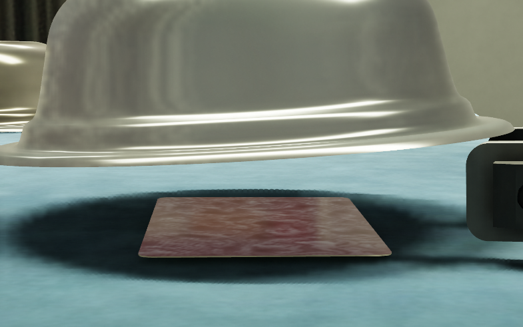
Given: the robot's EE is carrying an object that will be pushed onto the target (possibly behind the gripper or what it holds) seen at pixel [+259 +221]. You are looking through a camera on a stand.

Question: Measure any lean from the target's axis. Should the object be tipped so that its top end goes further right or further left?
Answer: right

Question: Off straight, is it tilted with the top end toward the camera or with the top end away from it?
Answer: Top away

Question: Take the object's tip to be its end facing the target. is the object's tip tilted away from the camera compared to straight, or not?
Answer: no

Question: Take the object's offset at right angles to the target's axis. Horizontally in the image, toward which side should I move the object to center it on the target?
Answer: The right.

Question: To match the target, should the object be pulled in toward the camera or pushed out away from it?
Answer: Pulled in
